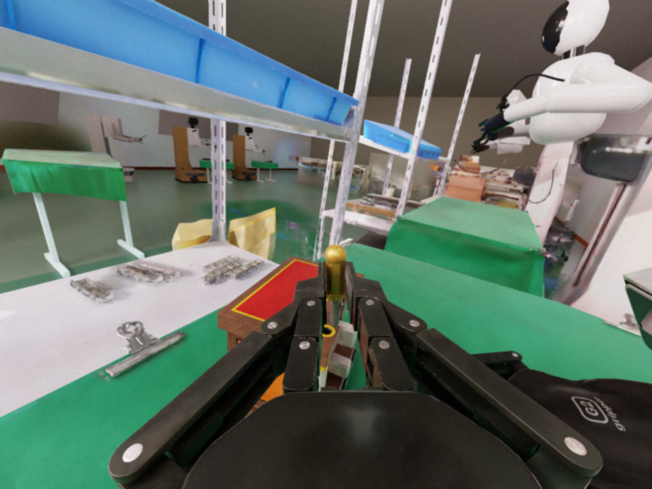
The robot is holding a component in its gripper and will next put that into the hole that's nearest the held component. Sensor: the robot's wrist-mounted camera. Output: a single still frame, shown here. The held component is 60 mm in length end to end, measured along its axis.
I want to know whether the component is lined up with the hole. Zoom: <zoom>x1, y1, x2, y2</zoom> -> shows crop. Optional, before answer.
<zoom>280, 270, 380, 370</zoom>
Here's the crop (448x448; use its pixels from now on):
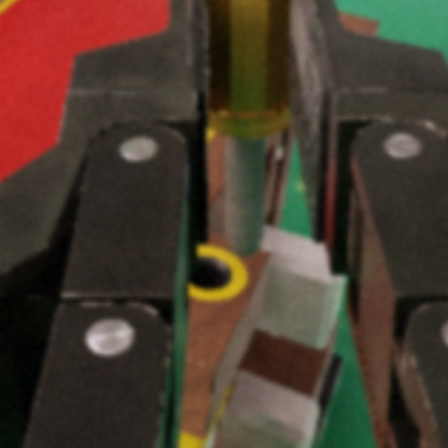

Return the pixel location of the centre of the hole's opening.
(207, 272)

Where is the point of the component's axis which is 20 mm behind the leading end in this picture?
(245, 138)

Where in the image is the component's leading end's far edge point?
(245, 239)

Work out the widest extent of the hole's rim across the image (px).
45

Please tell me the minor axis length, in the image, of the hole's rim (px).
30

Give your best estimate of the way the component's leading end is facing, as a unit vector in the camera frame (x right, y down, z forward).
[0.00, 0.94, 0.33]

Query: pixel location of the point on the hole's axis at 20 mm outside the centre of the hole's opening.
(222, 167)

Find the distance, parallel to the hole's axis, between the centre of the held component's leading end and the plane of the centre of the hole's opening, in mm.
7.6 mm

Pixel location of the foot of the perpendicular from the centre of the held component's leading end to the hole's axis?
(212, 233)

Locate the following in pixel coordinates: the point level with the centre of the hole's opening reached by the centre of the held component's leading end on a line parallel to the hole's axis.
(238, 289)

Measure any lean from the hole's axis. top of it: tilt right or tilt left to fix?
right

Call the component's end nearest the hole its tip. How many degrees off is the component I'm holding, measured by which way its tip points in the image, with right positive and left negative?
7°

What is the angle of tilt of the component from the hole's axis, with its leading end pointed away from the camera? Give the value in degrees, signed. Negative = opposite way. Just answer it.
-1

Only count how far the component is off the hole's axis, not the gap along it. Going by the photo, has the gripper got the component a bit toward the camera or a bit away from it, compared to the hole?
A bit toward the camera, 2.7 mm.

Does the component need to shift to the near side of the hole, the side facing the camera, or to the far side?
far
